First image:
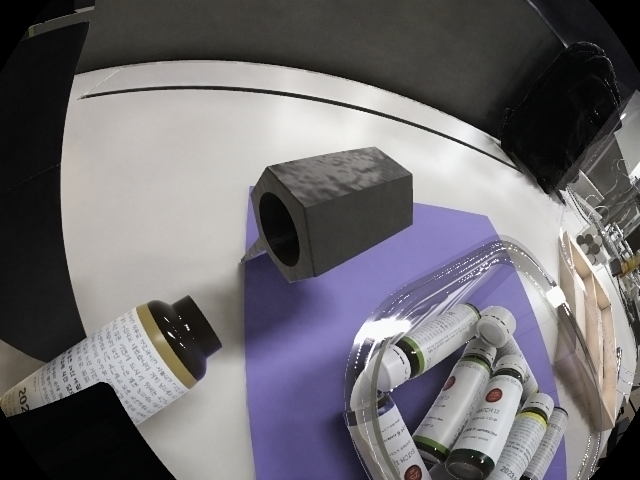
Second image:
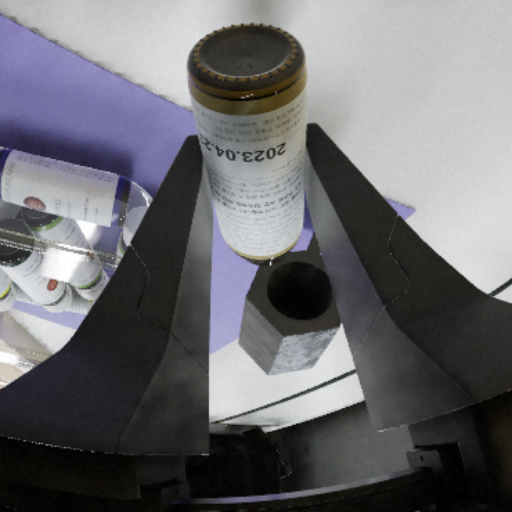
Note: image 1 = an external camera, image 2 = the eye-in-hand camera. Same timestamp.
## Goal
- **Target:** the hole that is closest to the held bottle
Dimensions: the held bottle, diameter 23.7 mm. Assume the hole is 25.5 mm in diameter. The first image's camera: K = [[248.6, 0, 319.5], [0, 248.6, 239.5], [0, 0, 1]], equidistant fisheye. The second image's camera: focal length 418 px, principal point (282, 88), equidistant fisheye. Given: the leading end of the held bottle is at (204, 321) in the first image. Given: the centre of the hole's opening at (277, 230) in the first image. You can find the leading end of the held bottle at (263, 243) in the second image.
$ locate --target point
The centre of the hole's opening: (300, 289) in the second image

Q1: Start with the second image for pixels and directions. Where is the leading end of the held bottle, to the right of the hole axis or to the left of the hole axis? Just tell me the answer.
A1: Left
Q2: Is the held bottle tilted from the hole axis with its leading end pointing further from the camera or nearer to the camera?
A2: Further
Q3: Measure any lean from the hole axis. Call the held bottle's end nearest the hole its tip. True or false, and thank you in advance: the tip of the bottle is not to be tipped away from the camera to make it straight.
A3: True
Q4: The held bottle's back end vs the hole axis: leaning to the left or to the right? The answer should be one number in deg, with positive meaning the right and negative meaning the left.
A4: -8
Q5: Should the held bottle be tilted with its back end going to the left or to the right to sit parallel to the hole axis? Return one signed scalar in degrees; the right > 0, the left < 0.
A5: 8
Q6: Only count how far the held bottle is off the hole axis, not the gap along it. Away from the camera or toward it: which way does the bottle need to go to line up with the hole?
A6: away
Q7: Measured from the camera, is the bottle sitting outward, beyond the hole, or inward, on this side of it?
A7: Inward
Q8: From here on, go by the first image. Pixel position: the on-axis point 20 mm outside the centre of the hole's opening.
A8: (219, 252)
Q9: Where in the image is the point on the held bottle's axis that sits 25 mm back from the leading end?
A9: (126, 371)
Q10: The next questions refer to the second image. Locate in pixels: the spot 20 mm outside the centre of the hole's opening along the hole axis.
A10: (310, 262)
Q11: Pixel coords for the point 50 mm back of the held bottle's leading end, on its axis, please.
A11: (251, 125)
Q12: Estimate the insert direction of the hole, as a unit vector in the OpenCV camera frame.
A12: [-0.14, 0.82, 0.55]
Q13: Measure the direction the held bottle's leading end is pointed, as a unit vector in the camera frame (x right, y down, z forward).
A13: [0.02, 0.78, 0.62]
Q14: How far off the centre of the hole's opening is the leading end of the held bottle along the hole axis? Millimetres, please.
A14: 33 mm
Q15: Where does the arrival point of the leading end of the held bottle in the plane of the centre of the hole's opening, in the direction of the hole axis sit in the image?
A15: (254, 291)
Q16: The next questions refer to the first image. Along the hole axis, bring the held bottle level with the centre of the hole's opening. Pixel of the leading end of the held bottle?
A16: (306, 272)
